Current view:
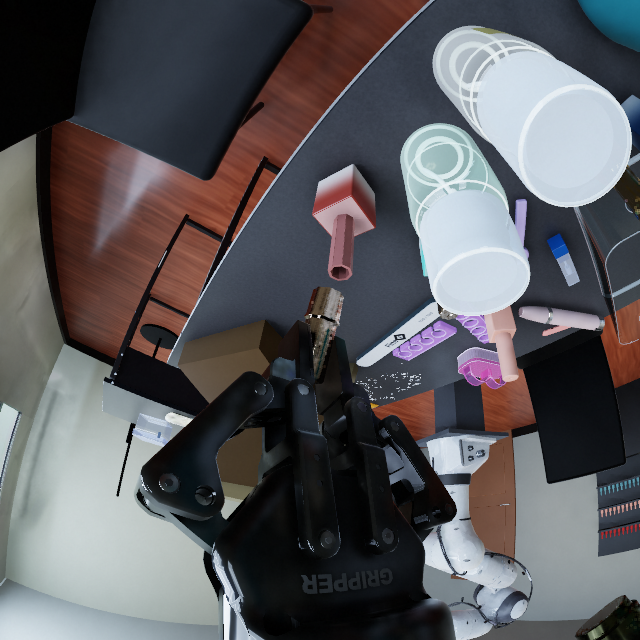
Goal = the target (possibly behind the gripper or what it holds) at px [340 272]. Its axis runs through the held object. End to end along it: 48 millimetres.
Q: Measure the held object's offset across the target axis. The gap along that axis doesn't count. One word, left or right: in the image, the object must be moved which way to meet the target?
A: right

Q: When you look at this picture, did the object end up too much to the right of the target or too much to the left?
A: left

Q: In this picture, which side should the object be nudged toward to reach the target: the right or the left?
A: It should be nudged toward the right.

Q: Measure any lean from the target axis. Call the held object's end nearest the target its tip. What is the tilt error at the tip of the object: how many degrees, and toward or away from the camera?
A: 14° toward the camera

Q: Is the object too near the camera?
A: No

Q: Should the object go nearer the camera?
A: Yes

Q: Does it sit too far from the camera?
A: Yes.

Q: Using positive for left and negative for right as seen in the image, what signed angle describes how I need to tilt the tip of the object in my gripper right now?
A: 7°

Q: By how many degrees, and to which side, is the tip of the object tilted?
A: 7° to the right
